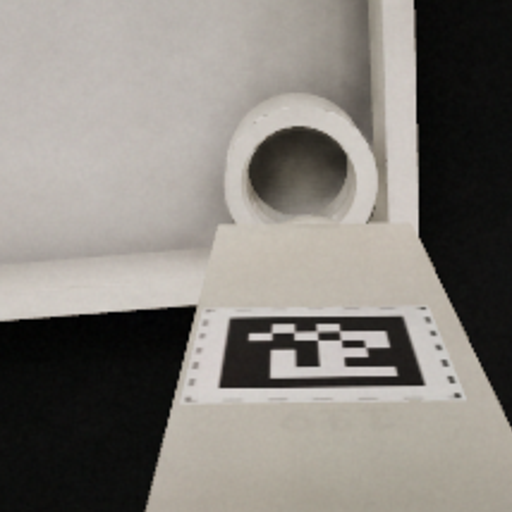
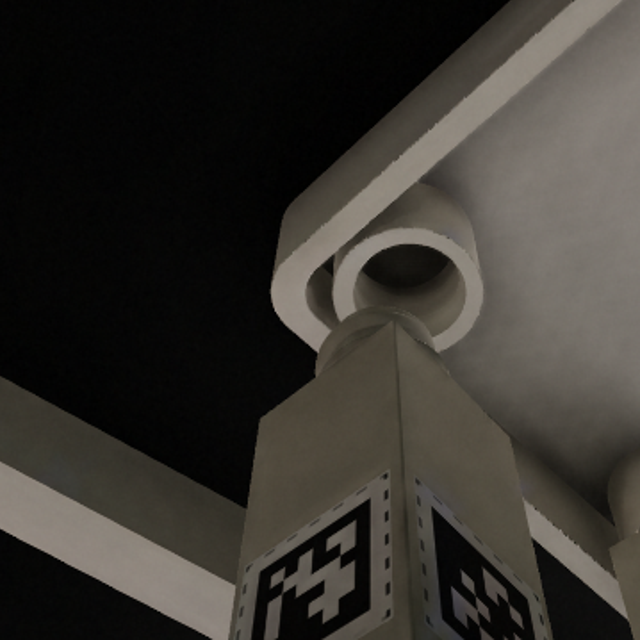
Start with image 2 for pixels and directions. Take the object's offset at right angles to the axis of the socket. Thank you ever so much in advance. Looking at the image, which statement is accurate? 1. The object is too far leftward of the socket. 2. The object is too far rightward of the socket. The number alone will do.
1
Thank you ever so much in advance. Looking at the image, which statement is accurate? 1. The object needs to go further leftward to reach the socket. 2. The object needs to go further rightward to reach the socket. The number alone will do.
2
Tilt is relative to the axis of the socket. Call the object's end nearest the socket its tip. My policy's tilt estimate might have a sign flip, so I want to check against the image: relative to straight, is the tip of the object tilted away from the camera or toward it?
The tip is tilted away from the camera.
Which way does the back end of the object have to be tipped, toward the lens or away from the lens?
Away from the lens
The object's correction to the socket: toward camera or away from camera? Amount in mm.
Away from camera, 6 mm.
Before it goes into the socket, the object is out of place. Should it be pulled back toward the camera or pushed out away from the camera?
Pushed out
